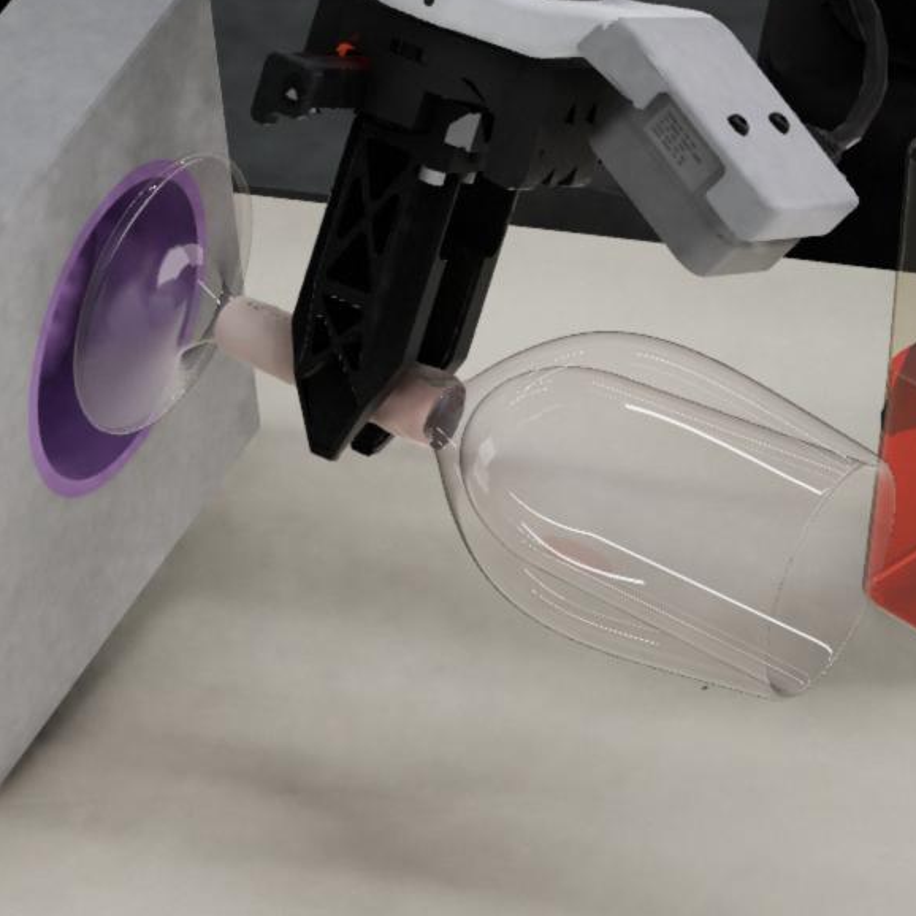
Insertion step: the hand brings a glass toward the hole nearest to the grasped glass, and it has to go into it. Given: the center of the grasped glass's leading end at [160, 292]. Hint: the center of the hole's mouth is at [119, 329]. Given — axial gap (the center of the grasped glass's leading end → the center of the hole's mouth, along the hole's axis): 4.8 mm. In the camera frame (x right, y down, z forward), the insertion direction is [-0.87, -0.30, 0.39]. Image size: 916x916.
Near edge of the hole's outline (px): [55, 308]
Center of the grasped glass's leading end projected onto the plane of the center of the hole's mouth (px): [142, 286]
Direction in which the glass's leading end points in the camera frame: [-0.82, -0.37, 0.44]
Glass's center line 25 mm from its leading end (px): [250, 330]
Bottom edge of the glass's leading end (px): [103, 431]

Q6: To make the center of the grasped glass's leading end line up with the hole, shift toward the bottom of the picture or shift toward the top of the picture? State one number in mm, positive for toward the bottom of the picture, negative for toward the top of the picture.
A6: 11

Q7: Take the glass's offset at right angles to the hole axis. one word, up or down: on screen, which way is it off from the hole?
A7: up

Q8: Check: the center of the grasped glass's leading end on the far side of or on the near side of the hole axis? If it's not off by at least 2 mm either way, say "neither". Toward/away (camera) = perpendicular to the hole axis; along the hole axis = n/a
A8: Far side
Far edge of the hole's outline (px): [180, 348]

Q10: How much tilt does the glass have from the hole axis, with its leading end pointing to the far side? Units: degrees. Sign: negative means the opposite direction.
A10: 3
